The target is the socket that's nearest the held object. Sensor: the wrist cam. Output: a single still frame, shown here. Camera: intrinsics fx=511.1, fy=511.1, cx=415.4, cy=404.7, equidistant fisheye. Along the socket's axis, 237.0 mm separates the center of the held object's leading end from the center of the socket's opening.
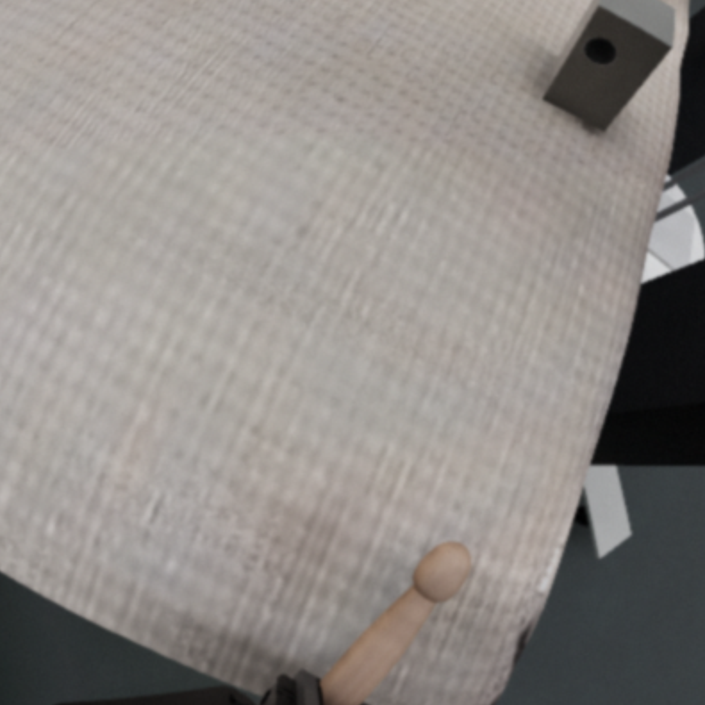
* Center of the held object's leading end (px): (463, 545)
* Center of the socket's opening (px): (600, 51)
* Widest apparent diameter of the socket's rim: 33 px
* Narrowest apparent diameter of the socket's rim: 25 px
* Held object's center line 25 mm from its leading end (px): (411, 610)
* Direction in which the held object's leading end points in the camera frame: [0.59, -0.80, -0.01]
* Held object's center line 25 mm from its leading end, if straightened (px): (432, 625)
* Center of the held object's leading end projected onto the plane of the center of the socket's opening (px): (616, 45)
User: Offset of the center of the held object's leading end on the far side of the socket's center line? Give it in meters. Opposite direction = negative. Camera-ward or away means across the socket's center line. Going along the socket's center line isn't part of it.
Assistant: -0.0065
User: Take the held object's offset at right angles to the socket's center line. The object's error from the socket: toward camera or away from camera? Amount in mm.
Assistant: Toward camera, 6.5 mm.
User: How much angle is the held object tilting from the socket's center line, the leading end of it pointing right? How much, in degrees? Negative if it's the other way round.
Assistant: 16.9
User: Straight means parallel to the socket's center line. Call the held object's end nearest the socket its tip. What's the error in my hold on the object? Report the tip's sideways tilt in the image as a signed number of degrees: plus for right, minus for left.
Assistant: 16.9°
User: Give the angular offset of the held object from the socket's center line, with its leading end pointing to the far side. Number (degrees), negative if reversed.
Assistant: -10.6
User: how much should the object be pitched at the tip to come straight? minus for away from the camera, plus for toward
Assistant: -10.6°
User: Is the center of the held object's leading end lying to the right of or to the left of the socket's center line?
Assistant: Right
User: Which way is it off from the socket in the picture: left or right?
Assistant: Right
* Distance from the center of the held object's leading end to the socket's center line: 0.0098 m
